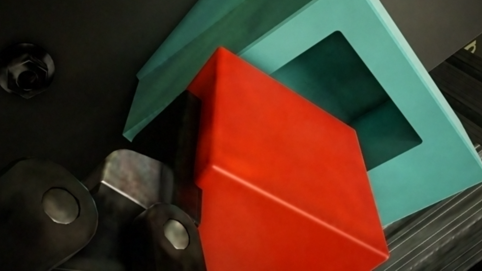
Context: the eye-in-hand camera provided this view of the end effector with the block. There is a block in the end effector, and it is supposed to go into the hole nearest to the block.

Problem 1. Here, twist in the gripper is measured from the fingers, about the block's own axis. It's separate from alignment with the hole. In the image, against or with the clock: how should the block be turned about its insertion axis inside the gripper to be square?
with the clock
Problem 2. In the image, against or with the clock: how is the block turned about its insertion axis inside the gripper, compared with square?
against the clock
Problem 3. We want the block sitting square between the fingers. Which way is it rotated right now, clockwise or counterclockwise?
Right now it's rotated counterclockwise, by 9°.
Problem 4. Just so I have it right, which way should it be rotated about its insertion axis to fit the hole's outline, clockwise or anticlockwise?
Clockwise
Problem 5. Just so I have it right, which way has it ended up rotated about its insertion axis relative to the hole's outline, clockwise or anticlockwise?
Anticlockwise
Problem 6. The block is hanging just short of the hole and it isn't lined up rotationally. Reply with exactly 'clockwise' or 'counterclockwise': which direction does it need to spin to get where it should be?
clockwise
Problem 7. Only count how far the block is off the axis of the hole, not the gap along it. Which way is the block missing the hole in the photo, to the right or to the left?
It's missing it to the left.
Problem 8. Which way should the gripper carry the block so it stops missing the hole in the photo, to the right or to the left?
It should carry it to the right.
